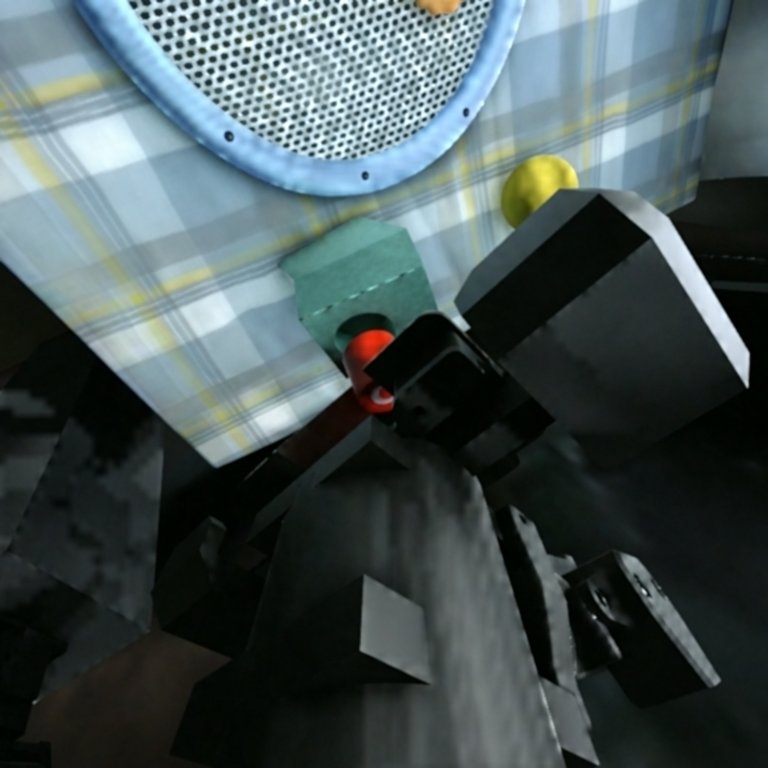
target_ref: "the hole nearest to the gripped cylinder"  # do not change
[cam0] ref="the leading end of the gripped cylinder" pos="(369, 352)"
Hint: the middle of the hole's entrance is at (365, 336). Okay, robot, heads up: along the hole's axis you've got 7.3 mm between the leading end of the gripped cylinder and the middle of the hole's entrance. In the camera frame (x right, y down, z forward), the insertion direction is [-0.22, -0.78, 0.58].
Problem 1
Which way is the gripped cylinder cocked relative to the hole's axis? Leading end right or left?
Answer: left
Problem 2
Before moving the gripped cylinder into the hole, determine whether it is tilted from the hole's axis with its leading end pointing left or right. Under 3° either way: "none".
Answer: left
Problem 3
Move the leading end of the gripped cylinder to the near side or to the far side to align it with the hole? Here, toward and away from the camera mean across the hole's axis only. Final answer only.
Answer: near side
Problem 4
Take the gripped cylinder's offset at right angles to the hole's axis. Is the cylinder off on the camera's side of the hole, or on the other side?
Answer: the other side
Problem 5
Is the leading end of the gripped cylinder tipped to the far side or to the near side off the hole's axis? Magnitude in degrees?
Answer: far side, 2.0°
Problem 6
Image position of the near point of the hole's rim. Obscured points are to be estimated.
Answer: (359, 314)
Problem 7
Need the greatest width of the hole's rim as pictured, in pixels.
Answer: 62 px
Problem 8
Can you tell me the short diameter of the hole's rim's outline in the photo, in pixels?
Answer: 43 px
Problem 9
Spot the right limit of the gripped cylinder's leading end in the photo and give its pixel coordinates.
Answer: (396, 342)
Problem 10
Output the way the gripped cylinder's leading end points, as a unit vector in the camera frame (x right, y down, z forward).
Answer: [-0.34, -0.72, 0.60]
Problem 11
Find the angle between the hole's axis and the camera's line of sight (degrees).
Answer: 46.6°
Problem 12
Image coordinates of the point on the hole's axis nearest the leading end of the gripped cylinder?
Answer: (368, 346)
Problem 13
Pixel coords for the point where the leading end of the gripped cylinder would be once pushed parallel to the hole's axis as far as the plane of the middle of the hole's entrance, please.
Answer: (367, 341)
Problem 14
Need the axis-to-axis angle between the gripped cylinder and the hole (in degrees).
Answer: 7.8°
